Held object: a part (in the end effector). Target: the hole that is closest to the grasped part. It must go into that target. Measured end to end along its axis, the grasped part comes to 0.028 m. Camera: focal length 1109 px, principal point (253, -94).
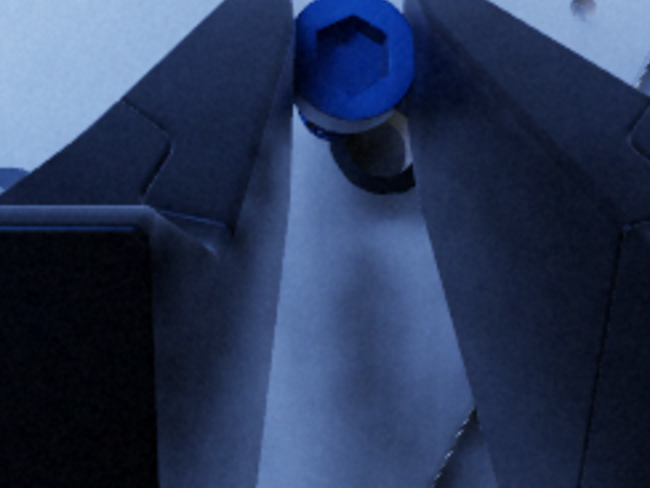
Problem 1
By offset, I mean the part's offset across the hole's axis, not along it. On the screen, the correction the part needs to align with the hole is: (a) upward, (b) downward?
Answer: (b) downward
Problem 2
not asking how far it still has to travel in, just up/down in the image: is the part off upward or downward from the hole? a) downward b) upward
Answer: b
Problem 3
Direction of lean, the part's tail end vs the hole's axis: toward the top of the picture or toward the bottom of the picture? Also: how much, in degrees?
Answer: 0°
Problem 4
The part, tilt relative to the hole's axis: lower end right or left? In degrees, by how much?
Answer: 1° right
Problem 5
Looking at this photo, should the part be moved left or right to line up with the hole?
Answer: It should be moved right.
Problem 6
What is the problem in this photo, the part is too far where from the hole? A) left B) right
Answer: A
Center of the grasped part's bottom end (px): (330, 106)
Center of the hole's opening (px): (382, 140)
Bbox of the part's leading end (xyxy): [296, 72, 365, 140]
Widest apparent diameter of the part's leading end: 70 px
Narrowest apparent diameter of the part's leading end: 67 px
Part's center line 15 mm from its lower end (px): (341, 80)
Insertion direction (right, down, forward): [-0.01, 0.34, 0.94]
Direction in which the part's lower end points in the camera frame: [-0.01, 0.34, 0.94]
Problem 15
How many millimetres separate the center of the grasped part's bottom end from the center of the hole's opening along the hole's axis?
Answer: Unclear when looking along the axis: about 0 to 12 mm. A look from the side would settle it.
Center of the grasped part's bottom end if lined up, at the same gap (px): (391, 130)
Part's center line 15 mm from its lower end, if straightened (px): (342, 81)
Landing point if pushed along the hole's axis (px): (325, 117)
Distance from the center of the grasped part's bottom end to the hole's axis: 7.5 mm
